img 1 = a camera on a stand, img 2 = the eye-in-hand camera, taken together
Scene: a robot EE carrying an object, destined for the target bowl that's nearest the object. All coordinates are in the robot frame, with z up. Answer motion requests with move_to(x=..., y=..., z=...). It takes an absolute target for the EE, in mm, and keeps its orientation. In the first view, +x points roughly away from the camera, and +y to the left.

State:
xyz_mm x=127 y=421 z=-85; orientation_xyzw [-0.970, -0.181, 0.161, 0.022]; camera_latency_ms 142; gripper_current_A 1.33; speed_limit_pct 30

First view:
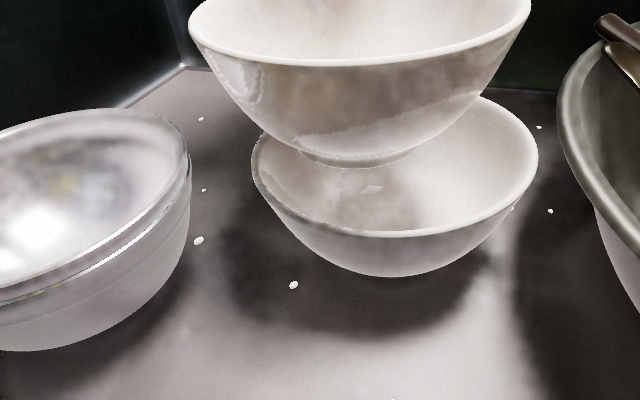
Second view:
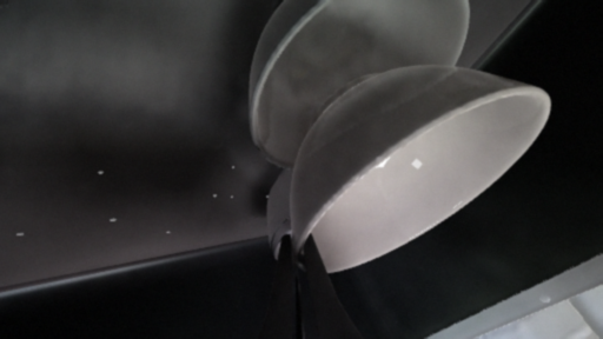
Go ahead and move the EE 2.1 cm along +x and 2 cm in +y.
move_to(x=148, y=441, z=-85)
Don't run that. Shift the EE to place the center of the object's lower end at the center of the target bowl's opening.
move_to(x=126, y=409, z=-88)
